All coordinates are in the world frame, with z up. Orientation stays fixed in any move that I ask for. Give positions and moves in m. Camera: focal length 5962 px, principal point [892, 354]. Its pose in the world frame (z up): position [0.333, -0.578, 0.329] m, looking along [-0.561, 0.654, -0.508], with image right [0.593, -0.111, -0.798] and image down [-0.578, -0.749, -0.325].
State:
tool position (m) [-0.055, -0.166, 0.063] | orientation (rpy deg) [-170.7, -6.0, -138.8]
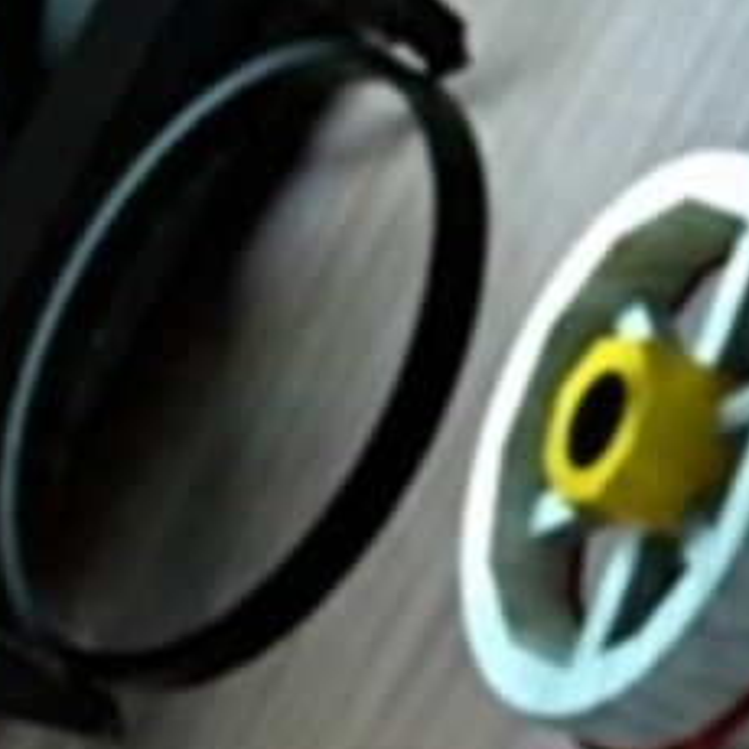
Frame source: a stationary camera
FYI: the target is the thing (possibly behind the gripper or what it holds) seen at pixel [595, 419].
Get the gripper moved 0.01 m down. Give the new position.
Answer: [-0.055, -0.166, 0.053]
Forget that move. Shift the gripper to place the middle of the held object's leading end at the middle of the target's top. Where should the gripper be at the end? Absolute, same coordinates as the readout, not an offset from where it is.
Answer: [-0.050, -0.159, 0.023]
